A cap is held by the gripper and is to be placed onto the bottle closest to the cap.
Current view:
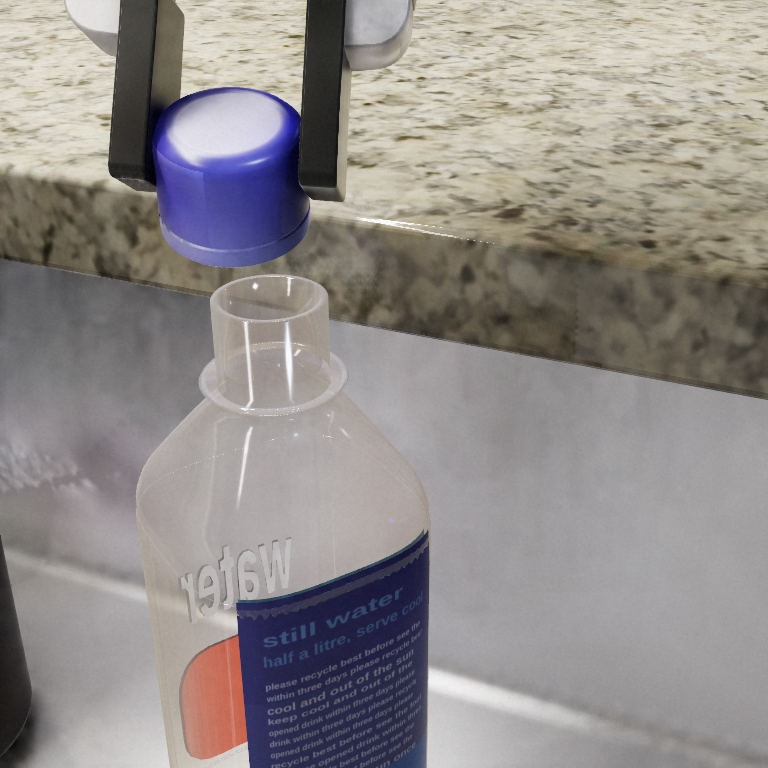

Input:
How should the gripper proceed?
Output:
Tilt the cap's rear end 16.7° away from the viewer, pivoting on its leading end. Shift the cap 5.9 mm to the right. Then guide it straight on.
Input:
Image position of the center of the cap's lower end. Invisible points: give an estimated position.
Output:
[236, 220]
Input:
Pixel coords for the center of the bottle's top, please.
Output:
[269, 297]
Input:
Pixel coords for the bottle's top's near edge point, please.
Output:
[271, 323]
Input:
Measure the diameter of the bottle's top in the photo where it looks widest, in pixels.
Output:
118
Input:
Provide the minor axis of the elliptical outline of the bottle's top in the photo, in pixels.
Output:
49
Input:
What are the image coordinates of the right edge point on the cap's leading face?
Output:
[310, 216]
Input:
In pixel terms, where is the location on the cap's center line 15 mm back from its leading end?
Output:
[230, 159]
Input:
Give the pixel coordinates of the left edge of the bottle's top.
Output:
[209, 301]
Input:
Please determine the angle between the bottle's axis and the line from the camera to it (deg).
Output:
65.5
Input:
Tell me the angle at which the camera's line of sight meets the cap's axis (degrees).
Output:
52.7
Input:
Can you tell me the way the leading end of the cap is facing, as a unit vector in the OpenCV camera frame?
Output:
[-0.02, 0.70, 0.71]
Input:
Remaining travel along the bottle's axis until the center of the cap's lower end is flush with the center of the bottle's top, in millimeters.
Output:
18.1 mm
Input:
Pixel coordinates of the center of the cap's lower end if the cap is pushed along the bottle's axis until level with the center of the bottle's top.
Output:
[241, 300]
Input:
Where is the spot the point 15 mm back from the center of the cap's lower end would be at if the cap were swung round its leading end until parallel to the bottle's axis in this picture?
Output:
[231, 149]
